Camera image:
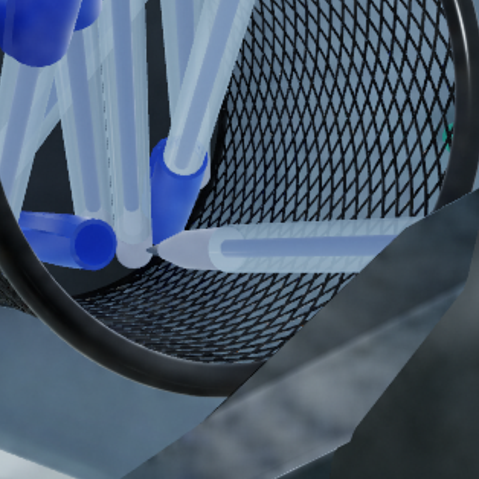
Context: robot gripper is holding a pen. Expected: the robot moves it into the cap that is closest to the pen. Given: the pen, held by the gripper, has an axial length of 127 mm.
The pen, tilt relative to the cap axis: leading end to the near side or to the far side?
near side
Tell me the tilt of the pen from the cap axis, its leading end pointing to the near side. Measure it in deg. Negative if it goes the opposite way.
+3
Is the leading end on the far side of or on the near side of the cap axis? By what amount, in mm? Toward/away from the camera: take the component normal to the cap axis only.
far side, 3.2 mm
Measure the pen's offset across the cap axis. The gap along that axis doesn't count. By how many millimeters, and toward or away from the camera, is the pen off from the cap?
3.2 mm away from the camera.
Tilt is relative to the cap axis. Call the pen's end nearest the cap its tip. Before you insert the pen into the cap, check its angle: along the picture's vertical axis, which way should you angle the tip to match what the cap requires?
Up
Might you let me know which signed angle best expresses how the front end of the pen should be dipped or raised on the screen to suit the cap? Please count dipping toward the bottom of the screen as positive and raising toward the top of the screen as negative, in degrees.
-5°
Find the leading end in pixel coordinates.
(147, 250)
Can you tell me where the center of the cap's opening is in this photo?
(94, 244)
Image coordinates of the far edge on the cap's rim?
(112, 247)
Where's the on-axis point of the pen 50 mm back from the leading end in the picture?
(323, 246)
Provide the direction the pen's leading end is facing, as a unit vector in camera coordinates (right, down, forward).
[-0.61, 0.05, 0.79]
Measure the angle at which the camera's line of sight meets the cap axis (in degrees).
25°
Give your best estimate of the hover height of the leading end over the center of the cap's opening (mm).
15.0 mm
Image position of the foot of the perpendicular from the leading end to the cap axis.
(130, 250)
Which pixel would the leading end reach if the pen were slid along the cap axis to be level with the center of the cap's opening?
(110, 244)
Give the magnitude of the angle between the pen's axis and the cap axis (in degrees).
6°
